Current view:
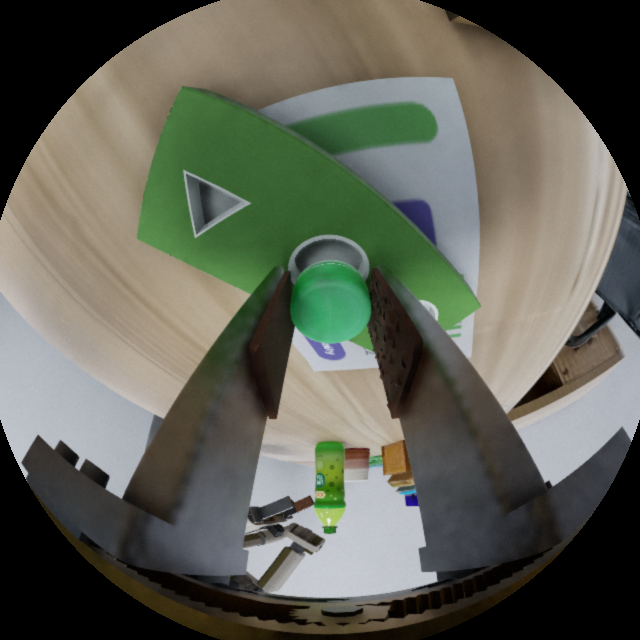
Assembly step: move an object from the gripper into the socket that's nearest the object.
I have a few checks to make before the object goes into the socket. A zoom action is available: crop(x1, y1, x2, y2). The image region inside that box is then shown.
crop(250, 200, 400, 350)
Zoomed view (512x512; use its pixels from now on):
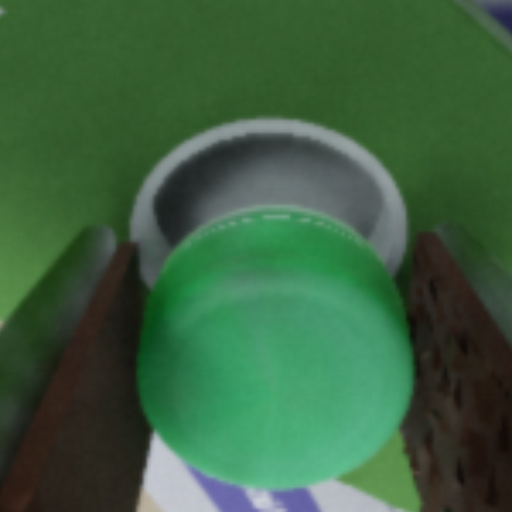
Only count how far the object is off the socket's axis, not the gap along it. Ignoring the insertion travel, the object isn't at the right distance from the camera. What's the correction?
Bring it closer to the camera.
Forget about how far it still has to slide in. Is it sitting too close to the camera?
No
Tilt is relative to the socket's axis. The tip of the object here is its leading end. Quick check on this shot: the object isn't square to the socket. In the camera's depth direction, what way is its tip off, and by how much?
Away from the camera, 11°
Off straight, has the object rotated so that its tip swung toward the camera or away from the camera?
Away from the camera
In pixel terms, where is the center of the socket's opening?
[269, 241]
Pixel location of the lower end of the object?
[274, 317]
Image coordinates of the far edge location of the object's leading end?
[276, 413]
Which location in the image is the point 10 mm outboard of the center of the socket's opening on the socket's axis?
[270, 293]
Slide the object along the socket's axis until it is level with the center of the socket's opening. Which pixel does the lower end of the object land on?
[272, 266]
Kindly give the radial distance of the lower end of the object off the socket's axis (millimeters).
4 mm
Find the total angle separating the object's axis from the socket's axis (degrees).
11 degrees
